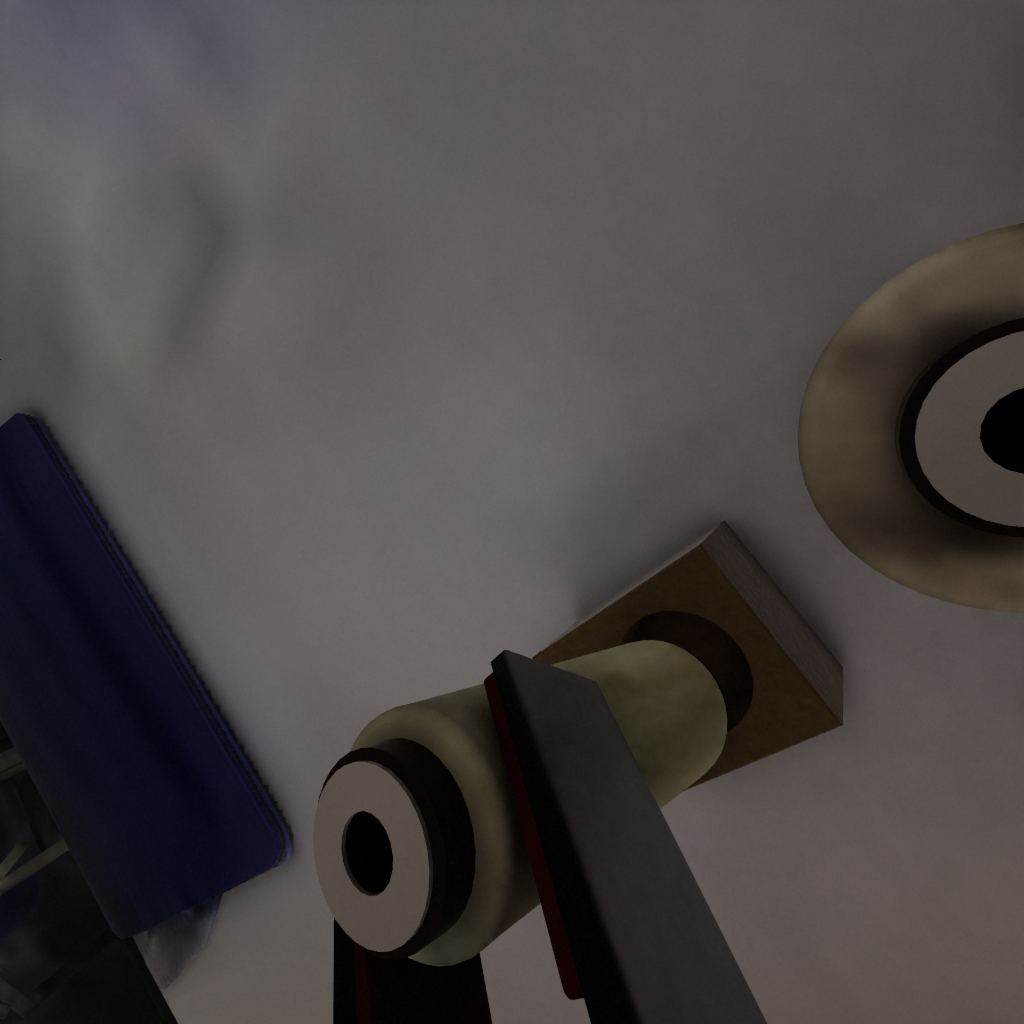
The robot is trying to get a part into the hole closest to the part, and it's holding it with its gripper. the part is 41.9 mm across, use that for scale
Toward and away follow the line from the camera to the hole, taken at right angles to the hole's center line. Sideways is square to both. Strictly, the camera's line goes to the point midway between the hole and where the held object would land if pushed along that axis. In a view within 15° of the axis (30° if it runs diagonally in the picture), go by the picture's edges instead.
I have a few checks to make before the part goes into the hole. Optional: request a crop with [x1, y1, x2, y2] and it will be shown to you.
[240, 404, 860, 1024]
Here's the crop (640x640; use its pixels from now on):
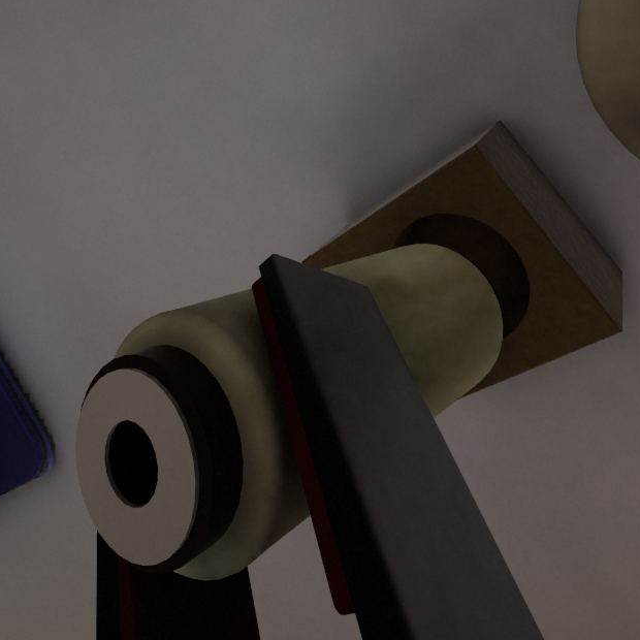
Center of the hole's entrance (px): (455, 280)
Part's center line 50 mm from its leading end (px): (362, 348)
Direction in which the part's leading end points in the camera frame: [0.57, 0.12, 0.81]
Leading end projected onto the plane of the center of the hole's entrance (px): (448, 293)
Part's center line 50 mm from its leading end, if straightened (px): (378, 411)
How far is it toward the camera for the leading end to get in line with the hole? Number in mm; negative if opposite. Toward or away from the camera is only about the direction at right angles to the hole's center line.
+6
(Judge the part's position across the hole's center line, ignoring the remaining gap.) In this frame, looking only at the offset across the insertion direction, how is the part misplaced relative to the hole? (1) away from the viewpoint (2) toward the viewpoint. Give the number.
1
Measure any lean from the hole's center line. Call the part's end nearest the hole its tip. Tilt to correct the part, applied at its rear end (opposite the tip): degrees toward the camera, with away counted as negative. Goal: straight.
-12°
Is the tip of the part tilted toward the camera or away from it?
away
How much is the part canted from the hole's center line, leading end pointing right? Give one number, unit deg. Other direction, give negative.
+11
